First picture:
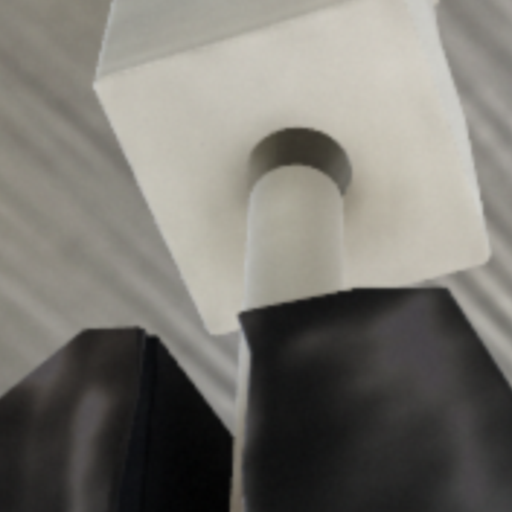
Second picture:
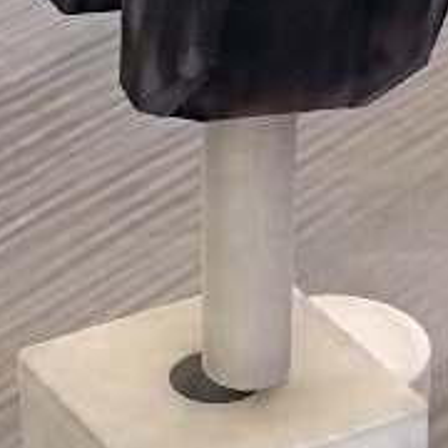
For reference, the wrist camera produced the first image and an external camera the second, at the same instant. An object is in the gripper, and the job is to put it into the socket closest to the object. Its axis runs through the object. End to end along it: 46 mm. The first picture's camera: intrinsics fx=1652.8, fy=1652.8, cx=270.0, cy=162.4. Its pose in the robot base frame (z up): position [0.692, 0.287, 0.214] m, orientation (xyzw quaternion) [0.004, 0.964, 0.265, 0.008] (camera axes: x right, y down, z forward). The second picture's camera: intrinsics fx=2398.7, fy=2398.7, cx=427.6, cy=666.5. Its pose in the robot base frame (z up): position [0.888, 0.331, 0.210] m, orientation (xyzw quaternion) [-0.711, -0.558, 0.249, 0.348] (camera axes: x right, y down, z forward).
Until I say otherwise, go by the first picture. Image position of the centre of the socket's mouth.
[298, 171]

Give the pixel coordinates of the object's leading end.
[296, 202]

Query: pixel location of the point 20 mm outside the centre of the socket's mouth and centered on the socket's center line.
[299, 298]

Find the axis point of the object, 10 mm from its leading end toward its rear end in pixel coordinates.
[294, 264]

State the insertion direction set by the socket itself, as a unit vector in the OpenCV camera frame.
[0.01, -0.51, 0.86]

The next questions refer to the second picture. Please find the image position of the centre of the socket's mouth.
[216, 375]

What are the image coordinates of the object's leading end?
[246, 368]

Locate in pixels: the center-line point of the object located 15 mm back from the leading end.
[248, 231]

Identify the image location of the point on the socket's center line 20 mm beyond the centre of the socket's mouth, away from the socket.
[212, 190]

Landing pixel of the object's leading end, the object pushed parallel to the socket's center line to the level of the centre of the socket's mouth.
[246, 374]

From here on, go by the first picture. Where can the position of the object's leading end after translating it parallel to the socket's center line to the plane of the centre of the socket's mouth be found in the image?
[296, 198]

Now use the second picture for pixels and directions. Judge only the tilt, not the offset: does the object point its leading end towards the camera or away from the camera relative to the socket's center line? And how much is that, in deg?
0 deg

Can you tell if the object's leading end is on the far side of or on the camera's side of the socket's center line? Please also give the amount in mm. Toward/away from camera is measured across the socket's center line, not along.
0.2 mm to the far side
